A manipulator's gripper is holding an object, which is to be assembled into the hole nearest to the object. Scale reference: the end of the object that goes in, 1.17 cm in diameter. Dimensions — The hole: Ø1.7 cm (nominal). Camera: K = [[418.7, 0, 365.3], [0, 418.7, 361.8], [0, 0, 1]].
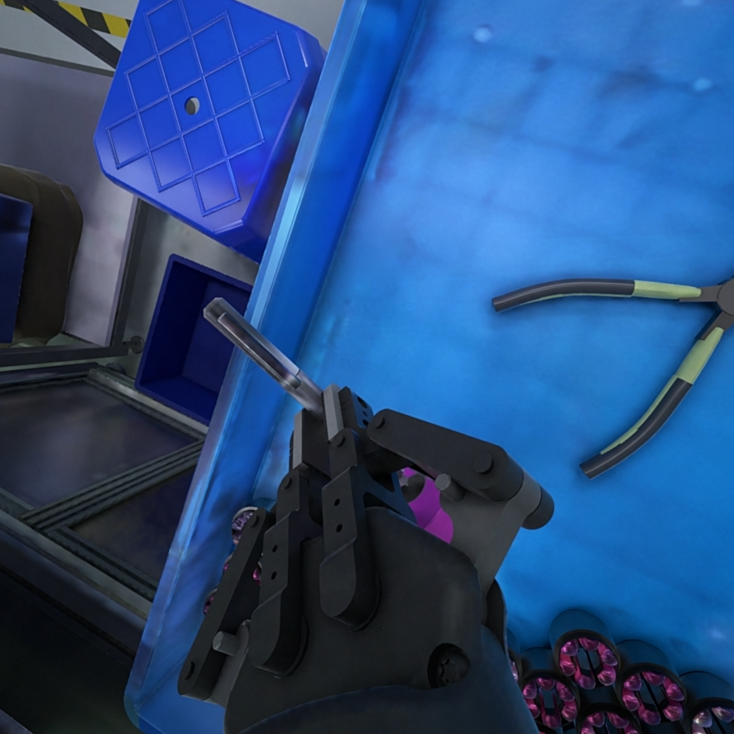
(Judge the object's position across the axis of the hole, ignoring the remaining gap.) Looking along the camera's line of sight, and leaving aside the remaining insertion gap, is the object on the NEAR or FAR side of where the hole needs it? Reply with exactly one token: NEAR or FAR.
FAR
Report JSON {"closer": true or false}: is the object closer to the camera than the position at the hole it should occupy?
{"closer": false}
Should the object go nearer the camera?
Yes
